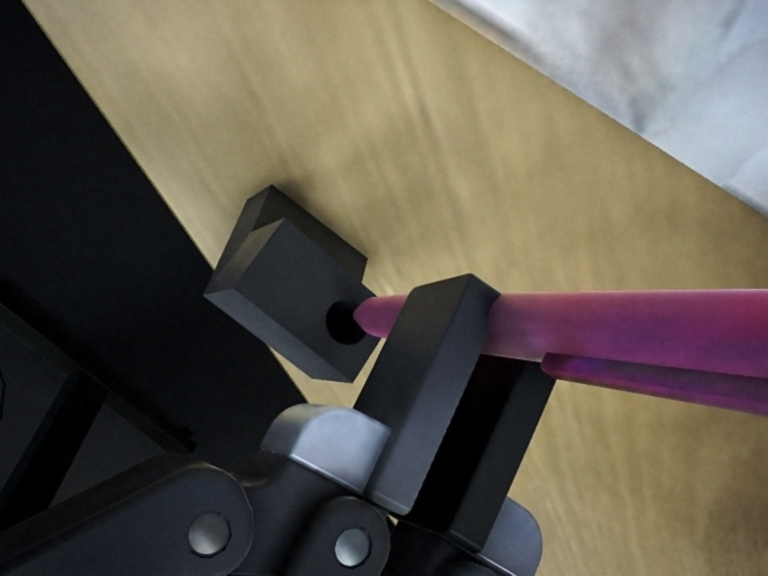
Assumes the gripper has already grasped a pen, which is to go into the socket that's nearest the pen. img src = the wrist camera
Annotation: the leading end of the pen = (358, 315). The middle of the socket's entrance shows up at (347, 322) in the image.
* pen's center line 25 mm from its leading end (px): (395, 317)
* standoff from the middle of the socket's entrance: 2.0 mm
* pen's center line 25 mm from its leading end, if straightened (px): (407, 311)
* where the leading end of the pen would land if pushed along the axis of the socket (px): (354, 315)

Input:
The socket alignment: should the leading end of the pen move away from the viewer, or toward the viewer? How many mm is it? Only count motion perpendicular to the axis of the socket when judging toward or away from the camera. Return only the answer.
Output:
2.2 mm toward

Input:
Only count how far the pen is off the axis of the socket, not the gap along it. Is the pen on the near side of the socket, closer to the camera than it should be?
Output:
No

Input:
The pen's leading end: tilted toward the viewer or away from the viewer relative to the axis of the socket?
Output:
away

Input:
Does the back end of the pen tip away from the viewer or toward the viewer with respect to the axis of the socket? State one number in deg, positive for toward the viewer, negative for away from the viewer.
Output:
7

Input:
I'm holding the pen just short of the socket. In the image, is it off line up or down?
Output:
up

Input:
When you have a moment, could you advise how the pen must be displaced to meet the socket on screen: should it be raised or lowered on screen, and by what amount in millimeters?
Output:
Lowered, 1.6 mm
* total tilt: 7 deg
